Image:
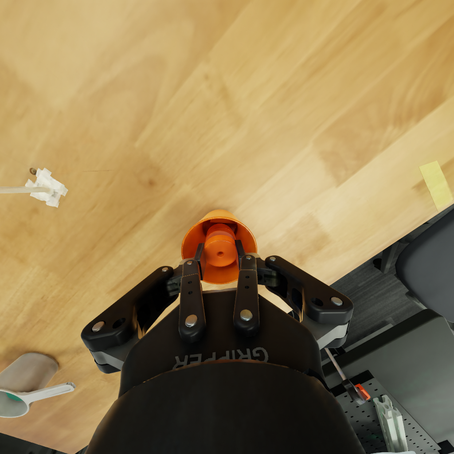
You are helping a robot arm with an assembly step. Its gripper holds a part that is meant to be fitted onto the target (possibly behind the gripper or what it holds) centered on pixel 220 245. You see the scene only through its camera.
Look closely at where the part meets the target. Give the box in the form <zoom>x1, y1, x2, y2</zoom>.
<zoom>170, 190, 270, 290</zoom>
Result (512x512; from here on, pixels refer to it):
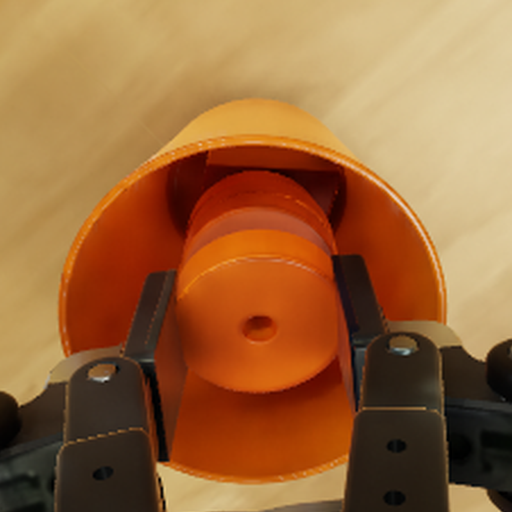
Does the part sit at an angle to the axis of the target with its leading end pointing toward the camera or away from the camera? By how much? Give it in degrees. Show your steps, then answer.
Leading end at [259, 298]
10 mm back along its center line: [260, 329]
If it were straight, that would be at [259, 320]
The difference has a component of 9.2 px away from the camera
At about 4.34 px/mm, that's 9.2 / 4.34 = 2.1 mm
Its back end leans asin(2.1 / 10) = 12° that way, so its leading end points toward the camera
=> 12 degrees toward
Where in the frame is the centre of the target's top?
[259, 283]
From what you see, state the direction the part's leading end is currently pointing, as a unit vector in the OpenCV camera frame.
[-0.06, -0.52, 0.85]
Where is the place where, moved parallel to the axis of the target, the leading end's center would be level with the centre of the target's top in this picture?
[259, 283]
